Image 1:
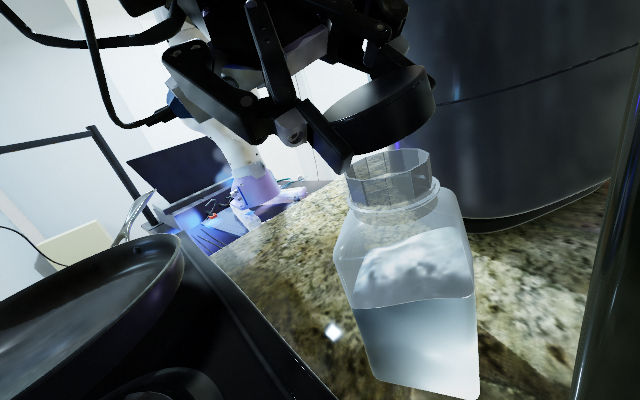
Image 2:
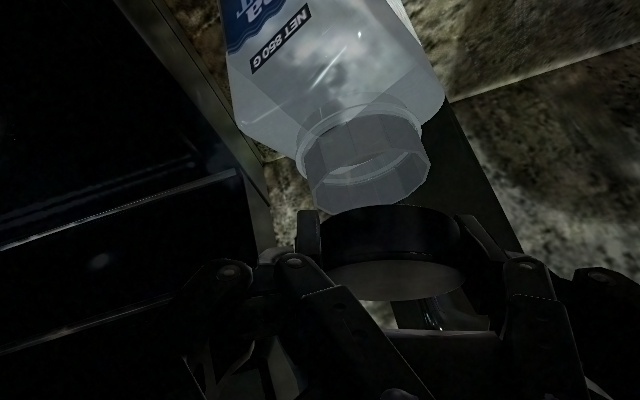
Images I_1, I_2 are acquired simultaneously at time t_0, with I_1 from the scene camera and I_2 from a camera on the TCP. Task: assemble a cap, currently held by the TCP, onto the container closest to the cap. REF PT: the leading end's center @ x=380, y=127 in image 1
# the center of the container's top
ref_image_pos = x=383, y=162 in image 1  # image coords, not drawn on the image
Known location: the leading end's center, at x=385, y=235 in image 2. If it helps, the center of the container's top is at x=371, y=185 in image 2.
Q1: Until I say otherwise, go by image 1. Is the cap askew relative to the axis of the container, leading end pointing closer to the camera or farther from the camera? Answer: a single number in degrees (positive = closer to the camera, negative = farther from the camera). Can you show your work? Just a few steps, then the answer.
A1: If it were straight, the cap would be seen about 81° from end-on
It's seen about 70° from end-on
Its rear end leans 81 - 70 = 11° closer to the camera, so its leading end points farther from the camera
Final answer: -11
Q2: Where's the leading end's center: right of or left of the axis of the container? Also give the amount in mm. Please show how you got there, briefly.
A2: Leading end at x=380, y=127, container at x=383, y=162
Gap along the axis ≈ 21.1 mm
Pushed straight on, it lands at x=387, y=163
Its miss has a component of 3.6 px right
Scale that way ≈ 1.78 px/mm
Offset = 3.6 / 1.78 = 2.0 mm
Final answer: right, 2.0 mm
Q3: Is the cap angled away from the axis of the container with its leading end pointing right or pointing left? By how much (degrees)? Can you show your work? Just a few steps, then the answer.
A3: Leading end at x=380, y=127
10 mm back along its center line: x=373, y=110
If it were straight, that would be at x=376, y=108
The difference has a component of 3.3 px left
At about 1.99 px/mm, that's 3.3 / 1.99 = 1.7 mm
Its rear end leans asin(1.7 / 10) = 10° that way, so its leading end points right
Final answer: right, 10 deg
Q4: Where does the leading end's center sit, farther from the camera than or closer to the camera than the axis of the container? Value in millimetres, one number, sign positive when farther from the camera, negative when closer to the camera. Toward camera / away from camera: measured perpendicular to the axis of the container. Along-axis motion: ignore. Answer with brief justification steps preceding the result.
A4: Image 1: leading end at x=380, y=127, container at x=383, y=162
Image 2: leading end at x=385, y=235, container at x=371, y=185
Let g be the gap along the axis, d the offset away from image 1's camera, and s the offset to the right in image 1
s ≈ 2.0 mm
In image 1 it looks 19.3 mm out along the axis: 0.95 g + 0.3 d = 19.3
In image 2 it looks -0.8 mm across the axis (right is positive): 0.82 d + 0.57 s = -0.8
Solving: g = 21.1 mm, d = -2.4 mm
Final answer: -2.4
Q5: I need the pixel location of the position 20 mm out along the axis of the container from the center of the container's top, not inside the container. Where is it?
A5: x=376, y=129
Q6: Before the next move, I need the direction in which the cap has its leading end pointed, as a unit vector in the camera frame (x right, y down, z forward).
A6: [0.47, 0.74, 0.47]
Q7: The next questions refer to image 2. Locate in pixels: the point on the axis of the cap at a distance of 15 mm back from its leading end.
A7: x=388, y=273
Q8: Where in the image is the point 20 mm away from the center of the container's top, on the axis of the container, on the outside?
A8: x=386, y=229
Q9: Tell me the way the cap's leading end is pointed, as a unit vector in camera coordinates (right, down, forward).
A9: [0.02, -0.89, 0.46]
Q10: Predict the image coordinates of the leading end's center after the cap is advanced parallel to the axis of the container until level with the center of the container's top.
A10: x=370, y=189
